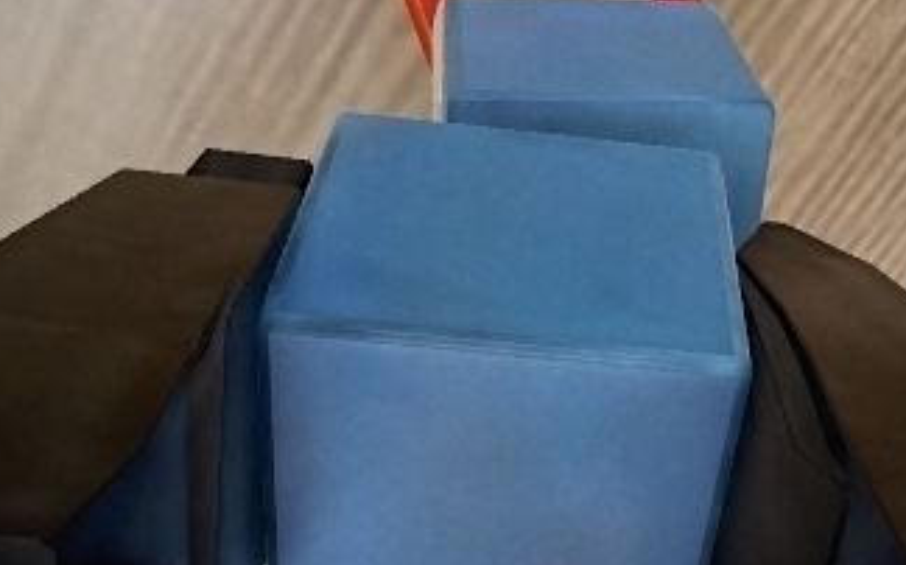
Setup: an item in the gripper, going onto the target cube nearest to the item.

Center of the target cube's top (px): (603, 254)
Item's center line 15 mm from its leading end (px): (503, 402)
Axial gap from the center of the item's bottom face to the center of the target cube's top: 8.3 mm
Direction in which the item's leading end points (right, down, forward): [-0.01, -0.57, 0.82]
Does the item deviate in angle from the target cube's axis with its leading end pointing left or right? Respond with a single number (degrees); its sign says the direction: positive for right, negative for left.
+7
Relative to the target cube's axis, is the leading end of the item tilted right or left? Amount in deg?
7 degrees right
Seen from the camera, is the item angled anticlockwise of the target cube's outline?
No
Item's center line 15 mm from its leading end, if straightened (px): (526, 391)
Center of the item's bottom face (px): (515, 292)
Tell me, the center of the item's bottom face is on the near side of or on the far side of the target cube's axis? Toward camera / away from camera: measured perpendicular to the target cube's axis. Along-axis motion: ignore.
Near side
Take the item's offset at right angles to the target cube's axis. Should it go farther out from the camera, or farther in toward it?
Farther out from the camera, 2.3 mm.
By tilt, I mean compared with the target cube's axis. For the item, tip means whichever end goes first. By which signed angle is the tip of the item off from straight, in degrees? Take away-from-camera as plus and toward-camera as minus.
-3°
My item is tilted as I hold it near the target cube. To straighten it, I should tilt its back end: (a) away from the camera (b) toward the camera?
b
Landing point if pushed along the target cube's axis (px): (509, 247)
